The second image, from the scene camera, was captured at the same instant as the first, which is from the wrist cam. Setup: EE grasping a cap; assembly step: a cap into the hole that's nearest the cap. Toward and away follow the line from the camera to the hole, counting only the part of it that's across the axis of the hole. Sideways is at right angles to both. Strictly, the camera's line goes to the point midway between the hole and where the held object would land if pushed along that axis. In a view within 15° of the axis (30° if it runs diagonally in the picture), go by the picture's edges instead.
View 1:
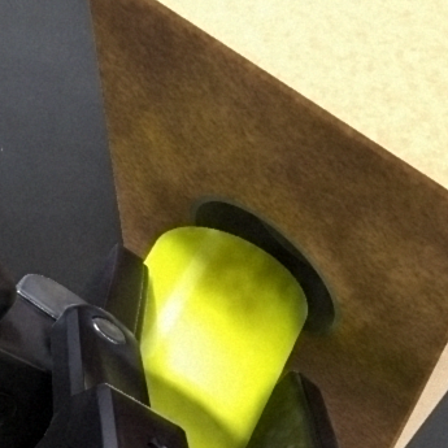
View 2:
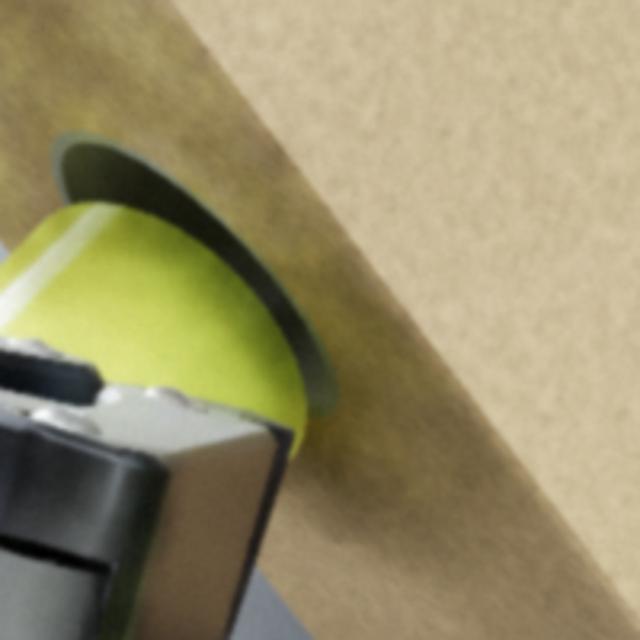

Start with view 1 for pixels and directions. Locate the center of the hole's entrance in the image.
[262, 268]
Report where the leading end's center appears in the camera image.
[229, 283]
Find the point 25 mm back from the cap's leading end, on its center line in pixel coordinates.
[170, 395]
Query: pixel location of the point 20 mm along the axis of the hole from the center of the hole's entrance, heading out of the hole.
[190, 347]
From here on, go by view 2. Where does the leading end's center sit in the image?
[166, 341]
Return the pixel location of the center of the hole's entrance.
[193, 275]
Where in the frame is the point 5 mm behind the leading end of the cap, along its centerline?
[134, 374]
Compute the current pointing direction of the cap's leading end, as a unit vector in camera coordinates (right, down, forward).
[0.55, -0.59, 0.59]
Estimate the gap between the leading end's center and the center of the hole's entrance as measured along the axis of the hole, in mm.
4.4 mm
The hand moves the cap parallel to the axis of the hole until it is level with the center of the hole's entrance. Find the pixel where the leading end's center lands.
[199, 308]
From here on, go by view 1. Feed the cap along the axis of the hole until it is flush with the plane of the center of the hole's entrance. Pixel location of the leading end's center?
[244, 267]
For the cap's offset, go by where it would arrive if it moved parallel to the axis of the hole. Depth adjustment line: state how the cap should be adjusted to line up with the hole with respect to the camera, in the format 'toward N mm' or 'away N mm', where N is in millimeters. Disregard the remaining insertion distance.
toward 5.2 mm
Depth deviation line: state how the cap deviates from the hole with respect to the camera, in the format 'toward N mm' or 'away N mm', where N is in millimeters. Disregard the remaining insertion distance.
away 5.2 mm
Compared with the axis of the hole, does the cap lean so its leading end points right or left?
Left
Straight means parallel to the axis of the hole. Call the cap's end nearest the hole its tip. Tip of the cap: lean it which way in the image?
Right
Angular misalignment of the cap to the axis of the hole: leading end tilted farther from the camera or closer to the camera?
Farther
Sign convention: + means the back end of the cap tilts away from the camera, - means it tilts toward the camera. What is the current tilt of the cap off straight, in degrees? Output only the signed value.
-10
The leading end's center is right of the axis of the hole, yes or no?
No
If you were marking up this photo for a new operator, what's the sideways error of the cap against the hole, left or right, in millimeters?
Left, 2.6 mm
